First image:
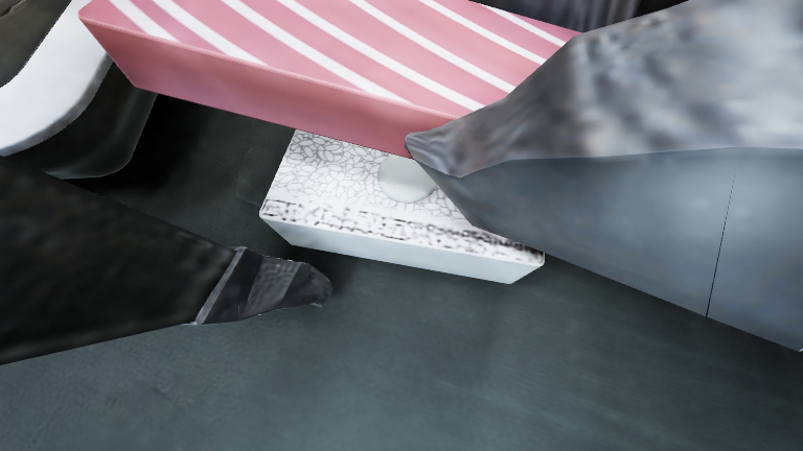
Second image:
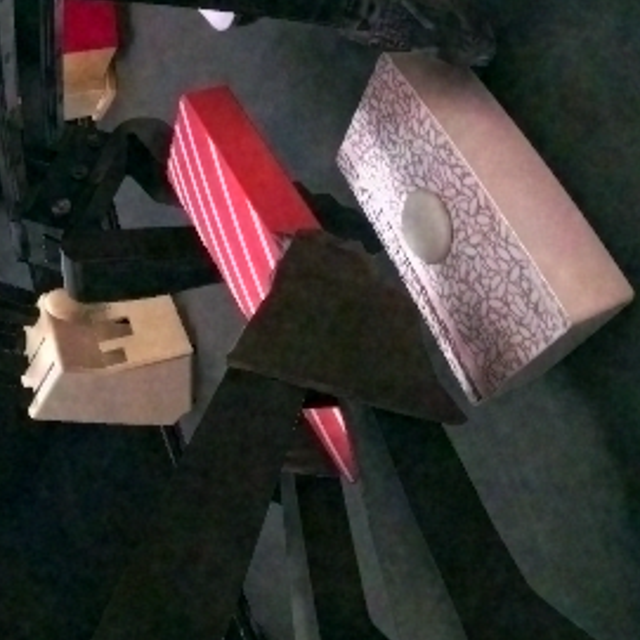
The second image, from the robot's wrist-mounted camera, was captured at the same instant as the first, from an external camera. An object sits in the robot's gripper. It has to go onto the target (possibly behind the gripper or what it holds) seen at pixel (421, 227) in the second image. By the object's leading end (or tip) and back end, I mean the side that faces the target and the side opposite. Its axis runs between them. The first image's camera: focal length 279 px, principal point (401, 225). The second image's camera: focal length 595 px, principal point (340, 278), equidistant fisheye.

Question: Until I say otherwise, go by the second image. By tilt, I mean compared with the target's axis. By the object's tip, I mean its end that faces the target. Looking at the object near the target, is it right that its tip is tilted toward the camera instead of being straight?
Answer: No
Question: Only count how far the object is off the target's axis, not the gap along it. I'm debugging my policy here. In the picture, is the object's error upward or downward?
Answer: Downward
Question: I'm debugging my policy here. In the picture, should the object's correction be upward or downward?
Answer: Upward
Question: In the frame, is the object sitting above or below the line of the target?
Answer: Below
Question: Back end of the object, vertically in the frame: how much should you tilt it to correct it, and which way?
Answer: 6°, up
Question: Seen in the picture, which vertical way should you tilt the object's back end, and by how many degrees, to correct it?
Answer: Up, 6°
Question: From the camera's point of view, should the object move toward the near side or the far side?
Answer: Toward the near side.
